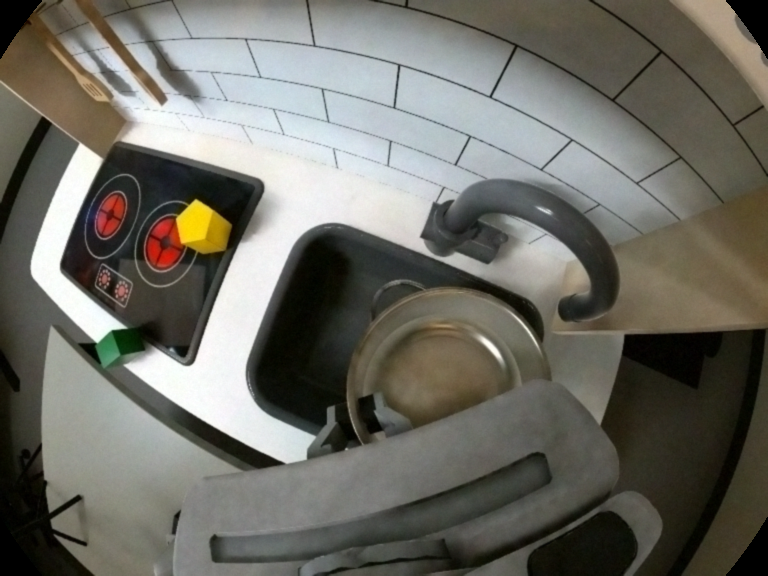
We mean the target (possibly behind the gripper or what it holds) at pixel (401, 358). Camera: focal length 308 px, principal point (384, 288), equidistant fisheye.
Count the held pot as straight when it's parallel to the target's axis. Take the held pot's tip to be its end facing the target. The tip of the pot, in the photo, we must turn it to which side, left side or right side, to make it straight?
left
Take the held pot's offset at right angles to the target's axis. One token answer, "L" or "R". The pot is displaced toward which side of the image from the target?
R
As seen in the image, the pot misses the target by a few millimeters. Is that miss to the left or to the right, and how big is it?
To the right, 26.7 mm
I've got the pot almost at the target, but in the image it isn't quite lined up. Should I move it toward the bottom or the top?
top
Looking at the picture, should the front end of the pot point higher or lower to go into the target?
higher
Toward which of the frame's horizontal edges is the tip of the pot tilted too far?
Toward the bottom edge
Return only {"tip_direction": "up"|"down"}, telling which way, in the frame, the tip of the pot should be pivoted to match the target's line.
{"tip_direction": "up"}
